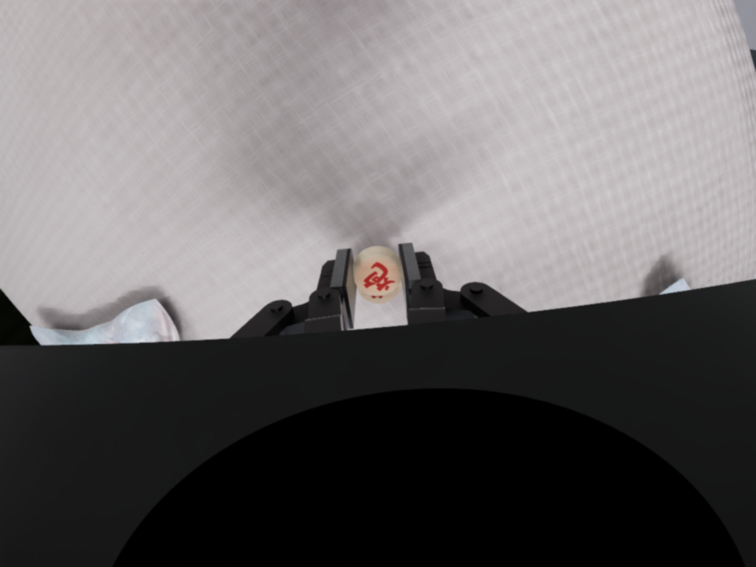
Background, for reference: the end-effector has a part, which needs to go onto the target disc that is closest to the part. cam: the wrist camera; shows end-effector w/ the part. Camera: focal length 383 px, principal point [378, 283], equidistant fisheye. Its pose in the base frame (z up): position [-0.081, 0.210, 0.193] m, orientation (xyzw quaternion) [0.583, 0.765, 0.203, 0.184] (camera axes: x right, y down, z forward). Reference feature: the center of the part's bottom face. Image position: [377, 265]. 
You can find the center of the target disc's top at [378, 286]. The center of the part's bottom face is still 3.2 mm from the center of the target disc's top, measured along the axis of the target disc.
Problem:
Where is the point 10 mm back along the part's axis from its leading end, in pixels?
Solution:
[377, 276]
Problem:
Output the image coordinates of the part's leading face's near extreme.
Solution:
[379, 244]
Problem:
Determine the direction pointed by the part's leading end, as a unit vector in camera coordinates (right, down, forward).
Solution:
[-0.02, -0.53, 0.85]
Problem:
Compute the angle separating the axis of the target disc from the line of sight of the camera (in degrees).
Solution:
32
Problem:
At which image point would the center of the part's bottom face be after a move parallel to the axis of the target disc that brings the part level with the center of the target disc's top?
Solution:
[377, 262]
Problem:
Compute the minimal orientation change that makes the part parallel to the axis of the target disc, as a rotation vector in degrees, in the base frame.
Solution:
[3, 1, 0]
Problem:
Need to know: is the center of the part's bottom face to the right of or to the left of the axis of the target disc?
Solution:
Left
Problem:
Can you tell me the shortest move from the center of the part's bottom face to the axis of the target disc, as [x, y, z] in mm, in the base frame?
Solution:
[13.8, 4.0, 0.0]
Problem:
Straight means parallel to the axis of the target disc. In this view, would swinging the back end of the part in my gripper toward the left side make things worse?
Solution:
No
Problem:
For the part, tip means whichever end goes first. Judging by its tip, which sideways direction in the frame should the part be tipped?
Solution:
Right
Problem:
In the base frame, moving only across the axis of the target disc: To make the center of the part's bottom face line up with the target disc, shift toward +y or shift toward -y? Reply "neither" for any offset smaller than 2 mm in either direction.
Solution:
+y
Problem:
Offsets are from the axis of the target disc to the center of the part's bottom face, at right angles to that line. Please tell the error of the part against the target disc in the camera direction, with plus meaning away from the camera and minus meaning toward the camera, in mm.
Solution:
-14.3 mm
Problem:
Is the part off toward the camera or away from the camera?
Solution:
toward the camera
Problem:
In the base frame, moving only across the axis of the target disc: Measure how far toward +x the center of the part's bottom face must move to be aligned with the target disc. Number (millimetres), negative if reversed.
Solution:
13.8
